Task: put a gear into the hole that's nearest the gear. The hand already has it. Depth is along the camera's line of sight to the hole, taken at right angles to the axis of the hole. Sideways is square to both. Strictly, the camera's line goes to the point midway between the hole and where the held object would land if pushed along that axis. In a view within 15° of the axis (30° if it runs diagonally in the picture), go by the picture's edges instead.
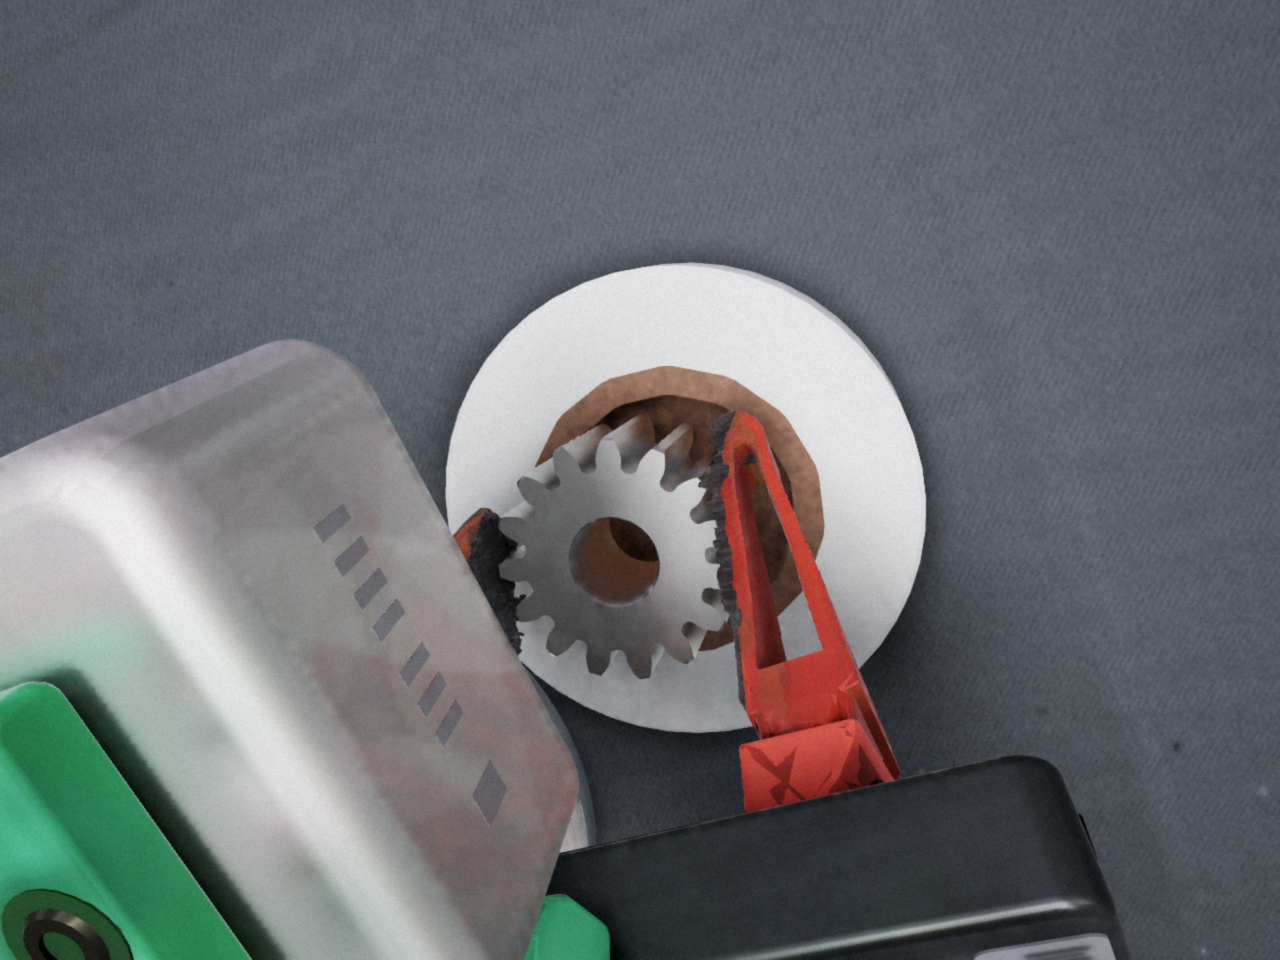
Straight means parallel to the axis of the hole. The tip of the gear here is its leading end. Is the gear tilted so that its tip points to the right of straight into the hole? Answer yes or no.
yes
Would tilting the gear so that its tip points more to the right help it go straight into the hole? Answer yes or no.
no
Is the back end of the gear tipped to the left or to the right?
left
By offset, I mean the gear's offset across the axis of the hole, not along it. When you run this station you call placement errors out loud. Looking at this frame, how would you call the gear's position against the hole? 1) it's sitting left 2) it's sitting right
1
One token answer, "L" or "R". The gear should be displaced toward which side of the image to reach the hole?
R
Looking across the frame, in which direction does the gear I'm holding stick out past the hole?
To the left.
